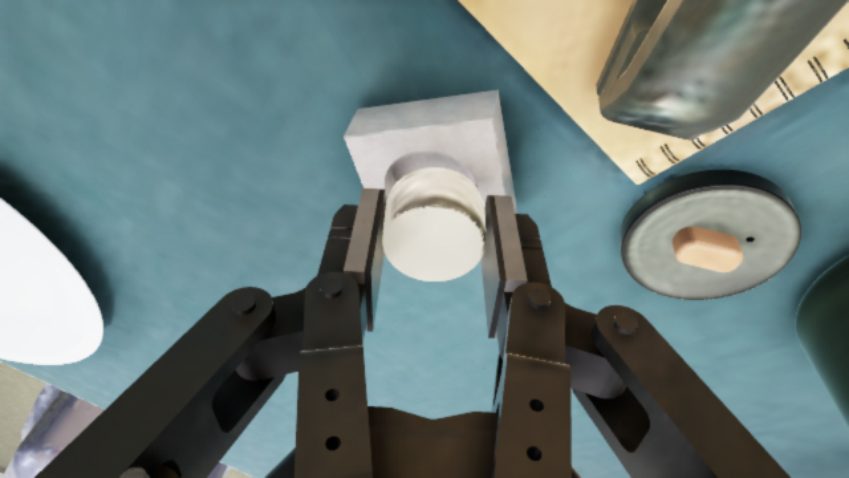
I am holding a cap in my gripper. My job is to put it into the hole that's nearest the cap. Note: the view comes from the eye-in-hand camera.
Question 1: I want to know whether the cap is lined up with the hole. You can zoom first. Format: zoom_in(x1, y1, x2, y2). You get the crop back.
zoom_in(340, 80, 560, 300)
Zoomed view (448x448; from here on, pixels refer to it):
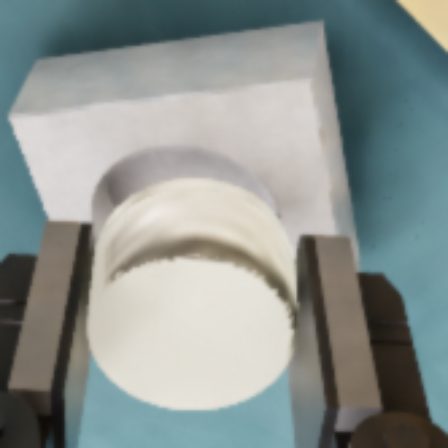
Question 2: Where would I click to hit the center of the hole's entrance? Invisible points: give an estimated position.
(185, 226)
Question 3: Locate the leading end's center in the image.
(193, 258)
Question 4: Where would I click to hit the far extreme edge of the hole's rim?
(167, 294)
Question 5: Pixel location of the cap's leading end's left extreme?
(97, 241)
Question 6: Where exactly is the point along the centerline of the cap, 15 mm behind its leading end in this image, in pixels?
(192, 321)
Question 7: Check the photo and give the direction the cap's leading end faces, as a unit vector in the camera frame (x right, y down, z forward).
[0.02, -0.65, 0.76]
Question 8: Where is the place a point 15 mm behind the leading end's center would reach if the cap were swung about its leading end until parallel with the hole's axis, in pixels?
(176, 325)
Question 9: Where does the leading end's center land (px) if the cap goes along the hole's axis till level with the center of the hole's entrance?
(210, 191)
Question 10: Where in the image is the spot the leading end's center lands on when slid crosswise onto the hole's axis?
(166, 293)
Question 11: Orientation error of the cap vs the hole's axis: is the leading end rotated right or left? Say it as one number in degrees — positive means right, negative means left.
-8
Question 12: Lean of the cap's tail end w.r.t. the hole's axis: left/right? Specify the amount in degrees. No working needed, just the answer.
right, 8°
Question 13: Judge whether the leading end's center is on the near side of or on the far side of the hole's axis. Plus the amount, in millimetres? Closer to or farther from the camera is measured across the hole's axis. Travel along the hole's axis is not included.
near side, 8.7 mm
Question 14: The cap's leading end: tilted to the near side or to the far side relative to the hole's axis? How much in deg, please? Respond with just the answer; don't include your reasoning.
far side, 5°
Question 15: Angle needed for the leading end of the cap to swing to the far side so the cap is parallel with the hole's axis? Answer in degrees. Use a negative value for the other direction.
-5
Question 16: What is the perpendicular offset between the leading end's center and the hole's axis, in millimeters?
9.1 mm
